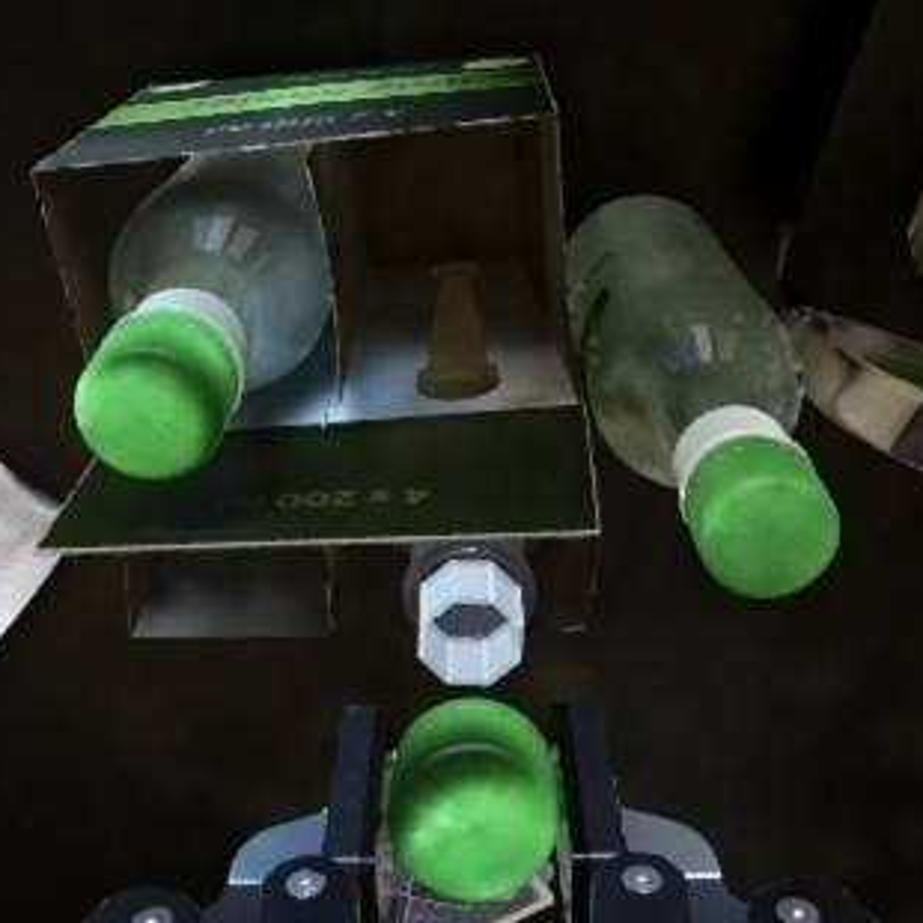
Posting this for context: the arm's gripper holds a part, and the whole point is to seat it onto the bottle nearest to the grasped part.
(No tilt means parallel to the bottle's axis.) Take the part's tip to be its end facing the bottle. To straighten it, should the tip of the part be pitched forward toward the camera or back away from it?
The tip should be pitched forward toward the camera.
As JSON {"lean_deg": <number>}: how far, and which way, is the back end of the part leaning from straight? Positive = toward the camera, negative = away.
{"lean_deg": 15}
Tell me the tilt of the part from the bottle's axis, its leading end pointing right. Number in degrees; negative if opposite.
0
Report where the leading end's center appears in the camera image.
[473, 775]
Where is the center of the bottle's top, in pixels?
[470, 641]
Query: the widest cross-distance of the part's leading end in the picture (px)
161
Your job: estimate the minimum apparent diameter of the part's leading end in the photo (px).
153
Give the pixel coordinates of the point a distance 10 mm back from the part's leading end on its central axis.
[473, 803]
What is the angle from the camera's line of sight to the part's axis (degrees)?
24
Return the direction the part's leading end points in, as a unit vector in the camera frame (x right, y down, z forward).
[0.00, -0.11, 0.99]
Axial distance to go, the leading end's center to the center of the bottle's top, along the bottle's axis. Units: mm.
34.6 mm
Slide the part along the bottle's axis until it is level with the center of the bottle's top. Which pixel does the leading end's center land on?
[469, 649]
